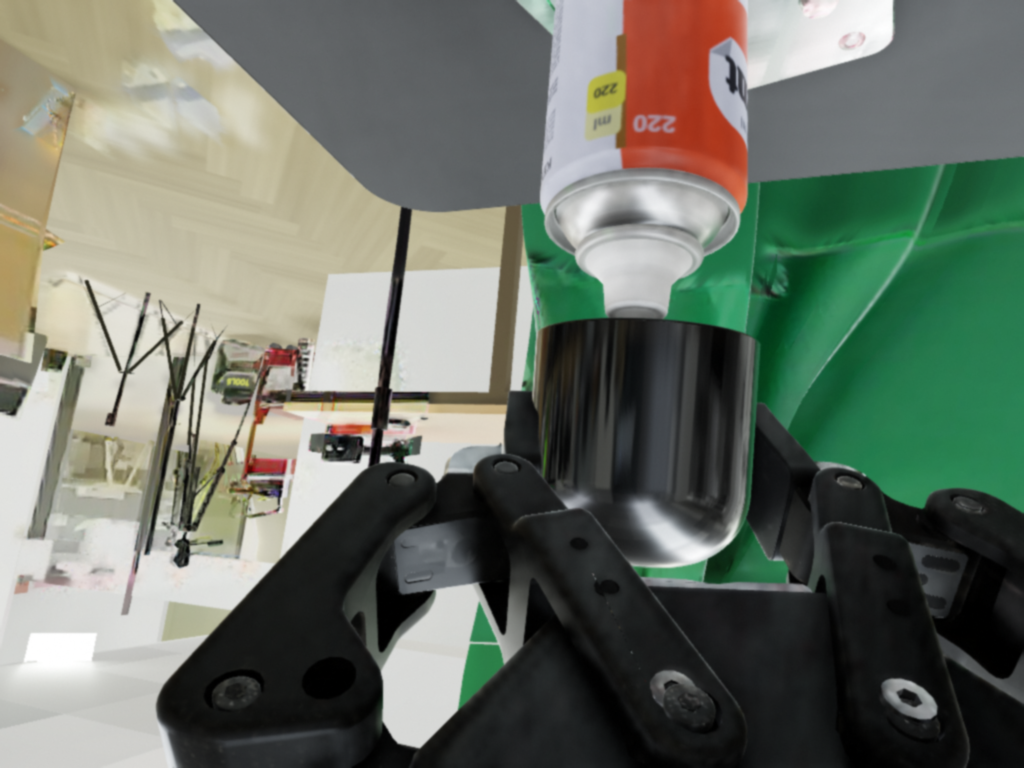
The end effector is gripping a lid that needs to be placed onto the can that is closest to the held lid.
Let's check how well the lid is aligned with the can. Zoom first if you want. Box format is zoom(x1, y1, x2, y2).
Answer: zoom(420, 210, 810, 600)
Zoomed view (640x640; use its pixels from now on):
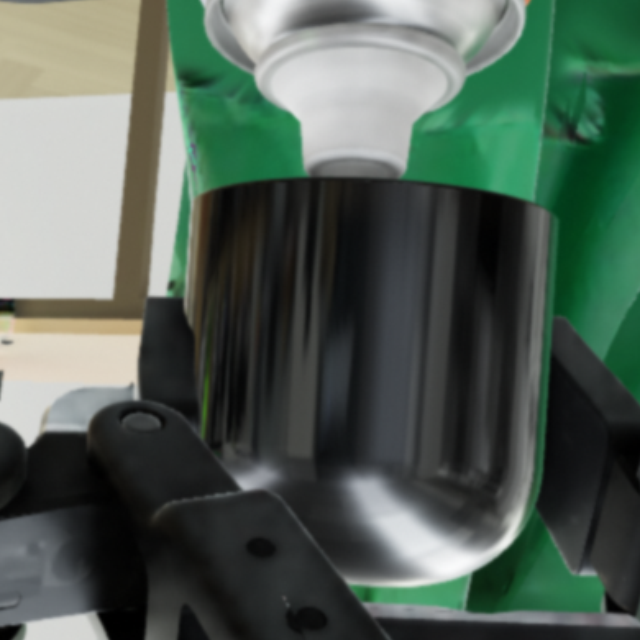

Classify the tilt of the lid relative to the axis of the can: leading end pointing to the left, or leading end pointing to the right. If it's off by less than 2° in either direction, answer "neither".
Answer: neither

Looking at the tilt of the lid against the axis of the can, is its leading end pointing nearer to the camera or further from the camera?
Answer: Nearer

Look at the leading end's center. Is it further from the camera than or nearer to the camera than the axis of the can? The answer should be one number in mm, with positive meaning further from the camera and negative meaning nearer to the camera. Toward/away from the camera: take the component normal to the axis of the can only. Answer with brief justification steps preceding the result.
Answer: Leading end at (368, 216), can at (354, 173)
Gap along the axis ≈ 7.5 mm
Pushed straight on, it lands at (370, 169)
Its miss has a component of 4.6 px nearer to the camera
Scale that way ≈ 2.22 px/mm
Offset = 4.6 / 2.22 = 2.1 mm
Final answer: -2.1
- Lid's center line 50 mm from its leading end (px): (346, 556)
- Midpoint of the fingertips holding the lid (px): (341, 351)
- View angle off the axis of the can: 70°
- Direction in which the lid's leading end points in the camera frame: [0.09, -0.99, 0.11]
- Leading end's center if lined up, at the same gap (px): (352, 220)
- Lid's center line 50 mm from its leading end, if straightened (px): (355, 559)
